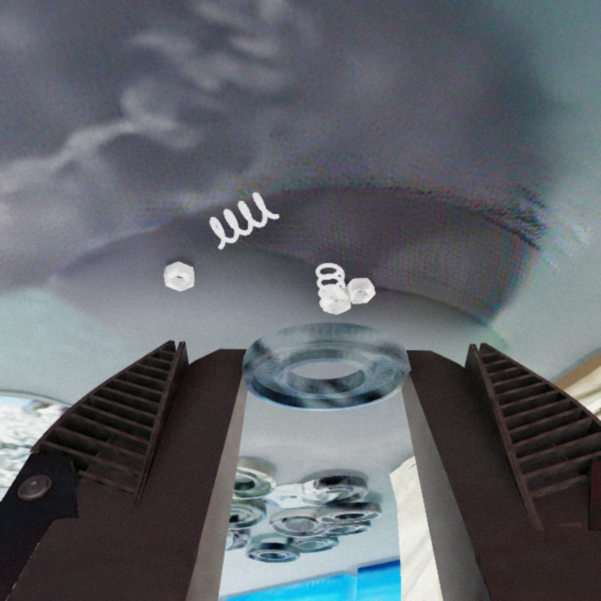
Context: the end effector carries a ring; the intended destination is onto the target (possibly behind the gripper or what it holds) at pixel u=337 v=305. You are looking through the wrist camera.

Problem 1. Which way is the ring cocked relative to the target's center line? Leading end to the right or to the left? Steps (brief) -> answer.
Leading end at (324, 363)
10 mm back along its center line: (326, 396)
If it were straight, that would be at (328, 393)
The difference has a component of 2.5 px to the left
At about 3.61 px/mm, that's 2.5 / 3.61 = 0.7 mm
Its tail end leans asin(0.7 / 10) = 4° that way, so its leading end points to the right
So: Right
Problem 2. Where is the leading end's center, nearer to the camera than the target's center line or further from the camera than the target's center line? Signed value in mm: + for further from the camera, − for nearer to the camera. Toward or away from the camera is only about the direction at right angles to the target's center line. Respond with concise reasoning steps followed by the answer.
Leading end at (324, 363), target at (337, 305)
Gap along the axis ≈ 23.1 mm
Pushed straight on, it lands at (318, 304)
Its miss has a component of 3.9 px nearer to the camera
Scale that way ≈ 2.02 px/mm
Offset = 3.9 / 2.02 = 1.9 mm
So: -1.9
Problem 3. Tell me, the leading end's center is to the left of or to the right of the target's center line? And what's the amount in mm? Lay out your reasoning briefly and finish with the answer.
Leading end at (324, 363), target at (337, 305)
Gap along the axis ≈ 23.1 mm
Pushed straight on, it lands at (318, 304)
Its miss has a component of 18.9 px to the left
Scale that way ≈ 3.07 px/mm
Offset = 18.9 / 3.07 = 6.2 mm
So: Left, 6.2 mm
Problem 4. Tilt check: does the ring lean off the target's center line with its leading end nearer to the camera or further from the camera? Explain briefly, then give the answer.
Leading end at (324, 363)
10 mm back along its center line: (326, 396)
If it were straight, that would be at (328, 393)
The difference has a component of 2.7 px further from the camera
At about 1.85 px/mm, that's 2.7 / 1.85 = 1.5 mm
Its tail end leans asin(1.5 / 10) = 9° that way, so its leading end points nearer to the camera
So: Nearer
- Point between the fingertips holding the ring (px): (324, 352)
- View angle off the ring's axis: 65°
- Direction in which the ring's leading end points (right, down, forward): [0.00, -0.84, 0.55]
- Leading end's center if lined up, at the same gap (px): (346, 364)
